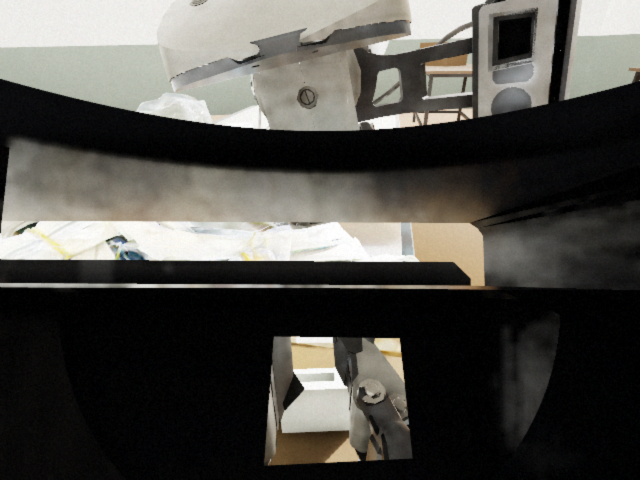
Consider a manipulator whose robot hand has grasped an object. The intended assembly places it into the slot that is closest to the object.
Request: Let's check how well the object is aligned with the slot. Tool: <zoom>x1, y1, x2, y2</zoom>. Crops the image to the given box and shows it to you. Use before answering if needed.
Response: <zoom>250, 320, 350, 420</zoom>
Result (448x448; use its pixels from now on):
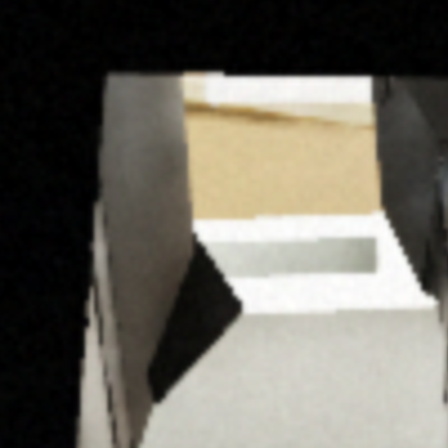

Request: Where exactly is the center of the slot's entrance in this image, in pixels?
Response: x=285, y=257

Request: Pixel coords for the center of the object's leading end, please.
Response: x=293, y=97

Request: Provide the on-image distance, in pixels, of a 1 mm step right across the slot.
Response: 8.1

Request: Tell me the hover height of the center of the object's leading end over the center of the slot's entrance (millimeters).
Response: 31.8 mm

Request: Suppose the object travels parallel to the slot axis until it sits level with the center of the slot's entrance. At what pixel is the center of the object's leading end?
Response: x=300, y=291

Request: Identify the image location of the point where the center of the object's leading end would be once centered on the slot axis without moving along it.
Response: x=277, y=66

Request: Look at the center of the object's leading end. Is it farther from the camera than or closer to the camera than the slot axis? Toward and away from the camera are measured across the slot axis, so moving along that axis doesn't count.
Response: Closer

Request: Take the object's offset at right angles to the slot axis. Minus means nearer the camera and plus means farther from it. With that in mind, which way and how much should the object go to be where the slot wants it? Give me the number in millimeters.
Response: +4.9 mm

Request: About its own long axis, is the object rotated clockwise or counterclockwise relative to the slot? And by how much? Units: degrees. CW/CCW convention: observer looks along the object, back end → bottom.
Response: Clockwise, 1°

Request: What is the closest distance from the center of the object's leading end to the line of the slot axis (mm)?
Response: 5.2 mm
